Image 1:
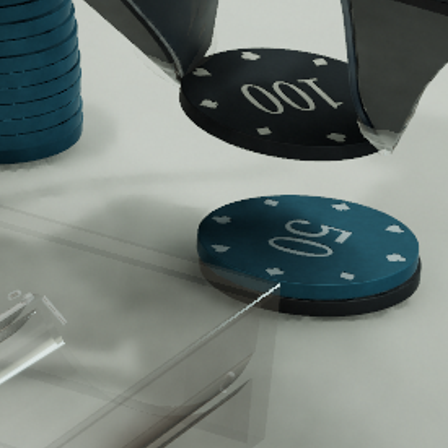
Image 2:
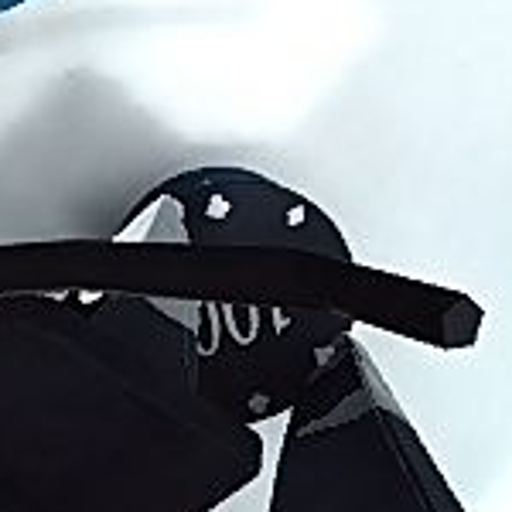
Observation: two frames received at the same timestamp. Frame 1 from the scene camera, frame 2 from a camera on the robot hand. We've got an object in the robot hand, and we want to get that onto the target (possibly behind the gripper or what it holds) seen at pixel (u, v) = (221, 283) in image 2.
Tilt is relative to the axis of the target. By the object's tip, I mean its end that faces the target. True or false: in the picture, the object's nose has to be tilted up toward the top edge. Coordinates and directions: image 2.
False
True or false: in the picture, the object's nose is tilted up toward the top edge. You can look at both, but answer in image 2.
True
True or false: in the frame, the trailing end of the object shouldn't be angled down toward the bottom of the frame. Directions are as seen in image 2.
True
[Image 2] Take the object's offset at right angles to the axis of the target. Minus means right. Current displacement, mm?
4.3 mm
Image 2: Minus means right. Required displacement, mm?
-4.3 mm
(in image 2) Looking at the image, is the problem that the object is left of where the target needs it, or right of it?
It's left of it.
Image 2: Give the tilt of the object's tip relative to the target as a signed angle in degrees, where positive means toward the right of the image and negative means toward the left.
-2.8°
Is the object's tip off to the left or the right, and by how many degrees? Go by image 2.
The left, 2.8°
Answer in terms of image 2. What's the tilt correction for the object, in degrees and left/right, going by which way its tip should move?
2.8° right
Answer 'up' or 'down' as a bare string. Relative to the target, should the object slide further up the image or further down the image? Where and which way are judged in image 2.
down
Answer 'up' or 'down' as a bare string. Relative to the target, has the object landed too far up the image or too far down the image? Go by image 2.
up
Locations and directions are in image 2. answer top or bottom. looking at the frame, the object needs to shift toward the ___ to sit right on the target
bottom
